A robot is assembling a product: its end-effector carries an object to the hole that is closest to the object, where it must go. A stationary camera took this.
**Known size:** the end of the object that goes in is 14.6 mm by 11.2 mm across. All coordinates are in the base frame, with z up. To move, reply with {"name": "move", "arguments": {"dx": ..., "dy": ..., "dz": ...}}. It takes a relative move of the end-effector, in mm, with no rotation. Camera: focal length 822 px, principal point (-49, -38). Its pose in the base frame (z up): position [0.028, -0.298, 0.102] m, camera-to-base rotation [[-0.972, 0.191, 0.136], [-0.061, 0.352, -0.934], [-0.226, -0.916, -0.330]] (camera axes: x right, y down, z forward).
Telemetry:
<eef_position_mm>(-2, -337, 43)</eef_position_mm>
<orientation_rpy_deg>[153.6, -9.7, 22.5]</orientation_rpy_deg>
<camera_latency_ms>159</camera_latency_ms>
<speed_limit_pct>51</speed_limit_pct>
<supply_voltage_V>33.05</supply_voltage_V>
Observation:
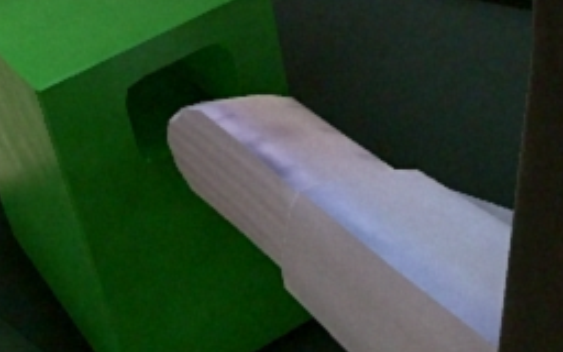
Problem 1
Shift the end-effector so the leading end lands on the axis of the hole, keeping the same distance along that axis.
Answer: {"name": "move", "arguments": {"dx": 0, "dy": 0, "dz": 0}}
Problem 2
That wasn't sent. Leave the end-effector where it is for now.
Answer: {"name": "move", "arguments": {"dx": 0, "dy": 0, "dz": 0}}
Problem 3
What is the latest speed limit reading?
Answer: 51%
